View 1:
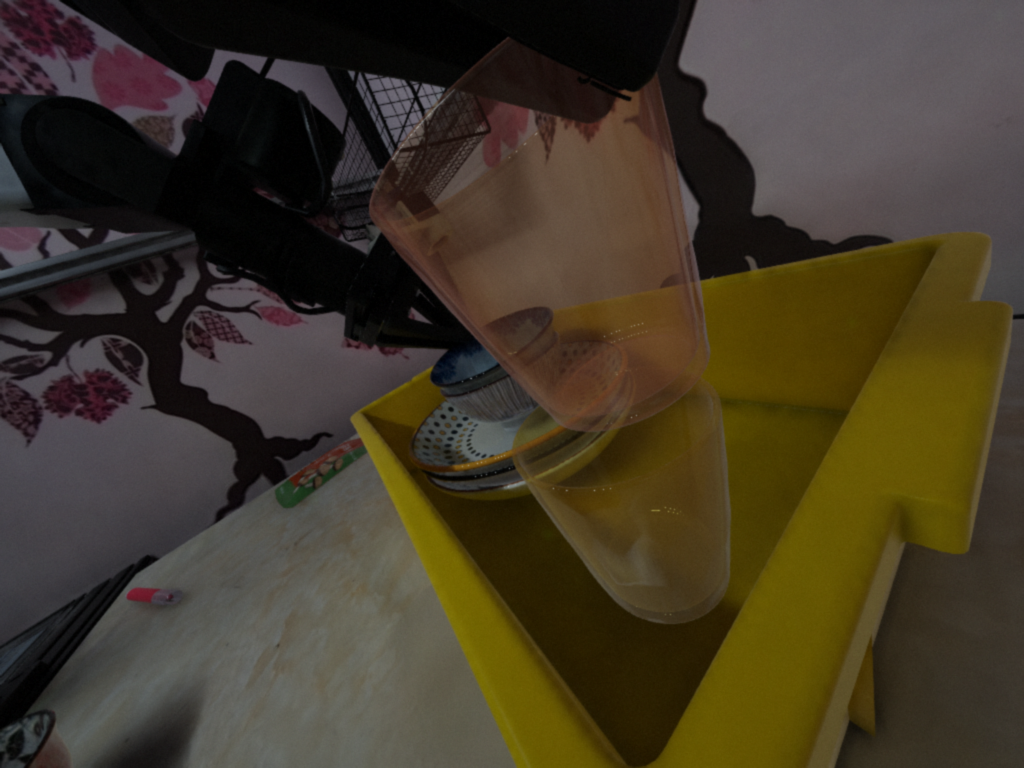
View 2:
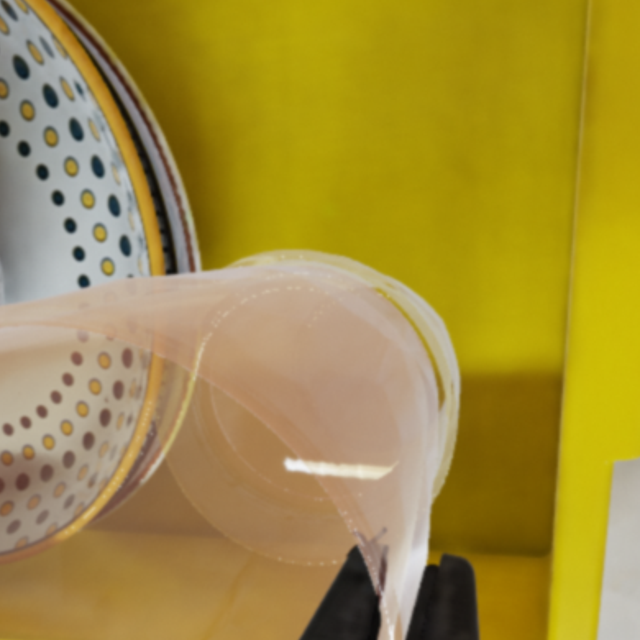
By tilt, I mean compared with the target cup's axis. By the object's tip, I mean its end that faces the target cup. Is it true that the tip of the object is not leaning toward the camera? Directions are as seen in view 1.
Yes
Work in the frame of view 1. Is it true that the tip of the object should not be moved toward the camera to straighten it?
No
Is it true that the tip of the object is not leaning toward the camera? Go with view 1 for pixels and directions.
Yes
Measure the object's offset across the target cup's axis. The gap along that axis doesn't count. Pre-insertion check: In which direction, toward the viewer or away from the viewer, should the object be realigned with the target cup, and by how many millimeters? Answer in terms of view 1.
Away from the viewer, 1 mm
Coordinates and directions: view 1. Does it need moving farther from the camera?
Yes.
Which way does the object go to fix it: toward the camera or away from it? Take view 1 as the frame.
Away from the camera, 1 mm.
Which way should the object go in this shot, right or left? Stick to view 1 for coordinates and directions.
It should go left.
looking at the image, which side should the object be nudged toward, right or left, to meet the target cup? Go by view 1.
left
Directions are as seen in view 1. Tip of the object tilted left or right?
Right
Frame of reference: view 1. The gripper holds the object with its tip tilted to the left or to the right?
The tip is tilted to the right.
